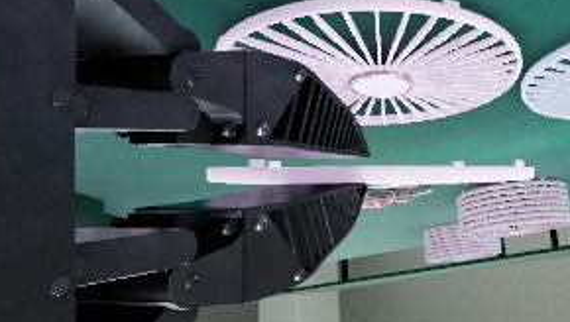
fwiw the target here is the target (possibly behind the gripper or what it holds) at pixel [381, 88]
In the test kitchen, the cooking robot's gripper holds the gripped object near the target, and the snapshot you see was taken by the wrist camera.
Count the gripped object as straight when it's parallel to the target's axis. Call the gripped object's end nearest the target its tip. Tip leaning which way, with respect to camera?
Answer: Toward the camera.
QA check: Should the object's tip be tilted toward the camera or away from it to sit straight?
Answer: The tip should be tilted 14° away from the camera.
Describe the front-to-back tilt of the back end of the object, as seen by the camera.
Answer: Leaning away from the camera
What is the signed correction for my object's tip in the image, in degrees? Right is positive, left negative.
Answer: -4°
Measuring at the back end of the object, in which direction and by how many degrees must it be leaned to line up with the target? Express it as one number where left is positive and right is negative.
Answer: -4°
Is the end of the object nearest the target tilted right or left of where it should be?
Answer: right
